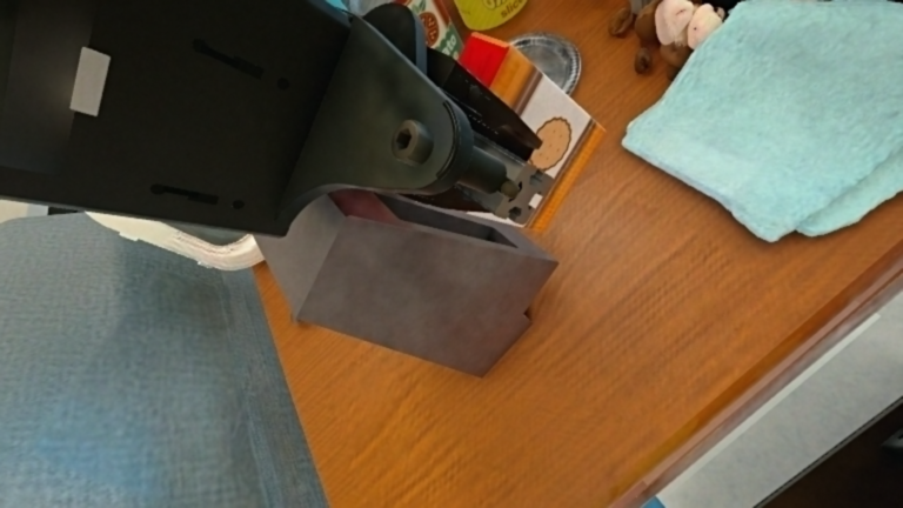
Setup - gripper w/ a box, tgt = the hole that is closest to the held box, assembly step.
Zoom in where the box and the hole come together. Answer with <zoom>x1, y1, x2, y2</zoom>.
<zoom>320, 30, 620, 330</zoom>
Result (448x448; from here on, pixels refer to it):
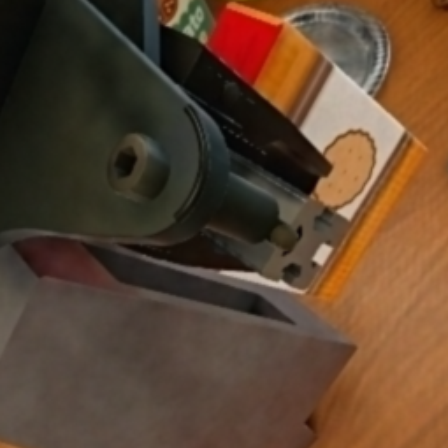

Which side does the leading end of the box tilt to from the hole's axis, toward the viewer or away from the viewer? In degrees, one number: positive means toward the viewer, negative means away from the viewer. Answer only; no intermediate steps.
-1
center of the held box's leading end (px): (243, 269)
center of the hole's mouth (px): (204, 289)
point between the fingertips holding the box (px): (249, 183)
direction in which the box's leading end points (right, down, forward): [-0.46, 0.83, 0.32]
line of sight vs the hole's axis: 77°
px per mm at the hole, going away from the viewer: 0.9

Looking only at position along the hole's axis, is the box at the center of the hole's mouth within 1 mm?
no
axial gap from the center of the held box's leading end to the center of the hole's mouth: 10.0 mm
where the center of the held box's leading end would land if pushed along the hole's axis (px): (223, 301)
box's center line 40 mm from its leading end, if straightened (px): (332, 123)
